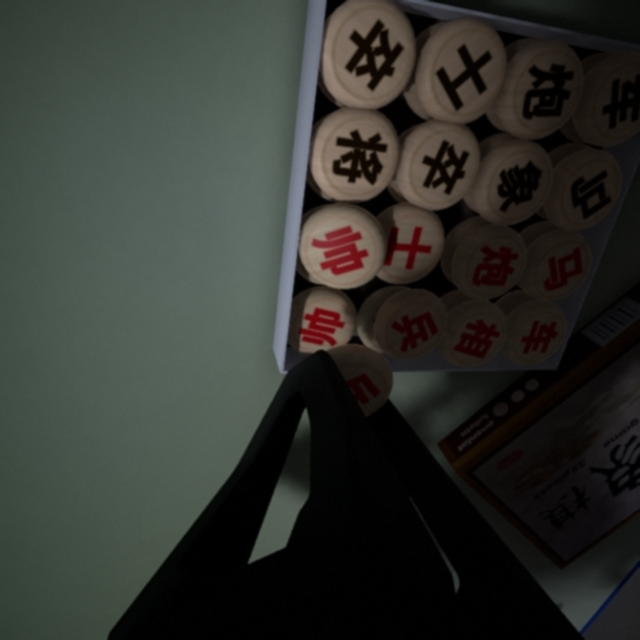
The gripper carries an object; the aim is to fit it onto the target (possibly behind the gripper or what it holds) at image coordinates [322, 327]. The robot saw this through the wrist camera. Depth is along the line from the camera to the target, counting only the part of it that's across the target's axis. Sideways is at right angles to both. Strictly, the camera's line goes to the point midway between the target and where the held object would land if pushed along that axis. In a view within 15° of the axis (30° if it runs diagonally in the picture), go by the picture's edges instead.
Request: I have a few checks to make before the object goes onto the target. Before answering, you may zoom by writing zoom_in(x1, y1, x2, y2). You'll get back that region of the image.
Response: zoom_in(240, 260, 420, 440)
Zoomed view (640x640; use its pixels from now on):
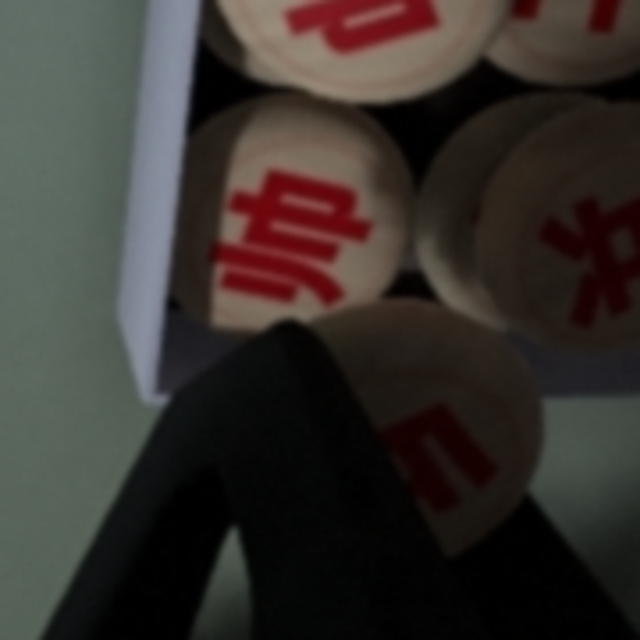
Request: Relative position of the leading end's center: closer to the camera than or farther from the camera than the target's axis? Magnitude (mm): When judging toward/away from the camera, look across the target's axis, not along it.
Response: farther, 2.5 mm
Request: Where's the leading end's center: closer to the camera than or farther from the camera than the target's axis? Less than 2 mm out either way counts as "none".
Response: farther
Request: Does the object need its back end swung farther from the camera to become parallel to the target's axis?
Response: no
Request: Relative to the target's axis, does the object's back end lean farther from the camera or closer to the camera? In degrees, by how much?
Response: farther, 4 degrees
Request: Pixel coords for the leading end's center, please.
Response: (376, 408)
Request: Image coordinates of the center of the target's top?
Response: (293, 239)
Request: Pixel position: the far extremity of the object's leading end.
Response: (426, 504)
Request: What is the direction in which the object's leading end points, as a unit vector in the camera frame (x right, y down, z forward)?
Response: [-0.11, -0.56, 0.82]
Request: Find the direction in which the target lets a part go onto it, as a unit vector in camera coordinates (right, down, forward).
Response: [-0.23, -0.45, 0.86]
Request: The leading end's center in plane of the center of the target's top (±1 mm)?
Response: no
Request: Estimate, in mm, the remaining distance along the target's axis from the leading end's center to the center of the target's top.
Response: 26.9 mm
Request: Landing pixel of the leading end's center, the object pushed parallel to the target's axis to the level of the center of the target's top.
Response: (301, 259)
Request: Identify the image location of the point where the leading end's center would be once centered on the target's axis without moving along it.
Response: (368, 386)
